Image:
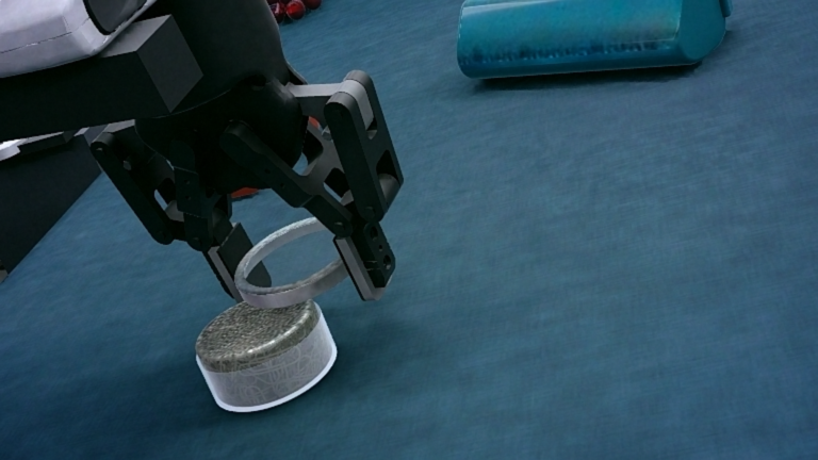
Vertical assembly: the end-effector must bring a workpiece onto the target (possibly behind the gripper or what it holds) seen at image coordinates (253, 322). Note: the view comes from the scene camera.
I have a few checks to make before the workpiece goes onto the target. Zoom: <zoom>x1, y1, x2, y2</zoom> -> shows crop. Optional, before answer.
<zoom>50, 70, 440, 460</zoom>
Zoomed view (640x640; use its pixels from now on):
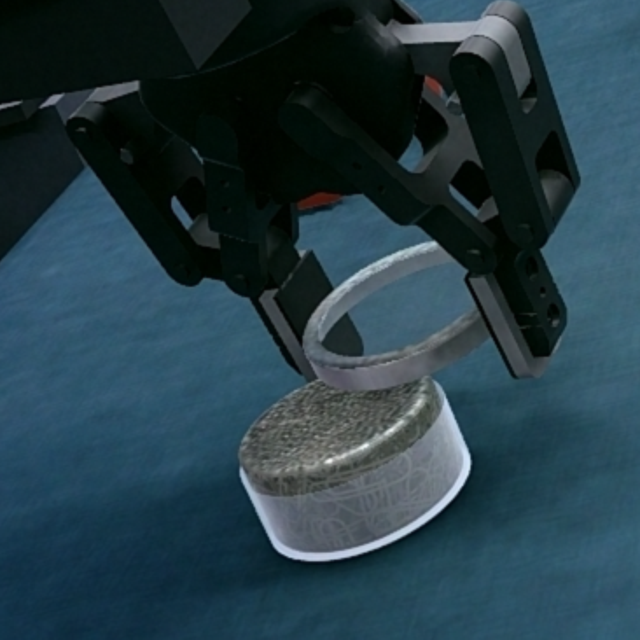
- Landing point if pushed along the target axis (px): (424, 342)
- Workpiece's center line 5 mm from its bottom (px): (409, 308)
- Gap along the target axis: 6.6 mm
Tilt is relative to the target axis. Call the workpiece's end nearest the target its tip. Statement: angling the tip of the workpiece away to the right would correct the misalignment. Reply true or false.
false
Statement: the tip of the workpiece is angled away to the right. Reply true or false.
true
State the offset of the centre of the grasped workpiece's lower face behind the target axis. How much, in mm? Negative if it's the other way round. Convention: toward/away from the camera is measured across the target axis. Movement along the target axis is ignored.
20.3
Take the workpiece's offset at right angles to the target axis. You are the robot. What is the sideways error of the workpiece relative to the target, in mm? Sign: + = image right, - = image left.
+30.5 mm
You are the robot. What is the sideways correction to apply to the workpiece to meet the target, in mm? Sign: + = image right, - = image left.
-30.5 mm
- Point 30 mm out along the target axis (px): (291, 319)
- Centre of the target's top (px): (333, 414)
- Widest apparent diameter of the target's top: 207 px
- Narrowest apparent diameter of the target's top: 84 px
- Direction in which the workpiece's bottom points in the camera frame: [0.34, 0.82, 0.46]
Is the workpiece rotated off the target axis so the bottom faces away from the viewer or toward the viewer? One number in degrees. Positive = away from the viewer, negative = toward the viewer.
4
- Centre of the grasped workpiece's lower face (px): (416, 322)
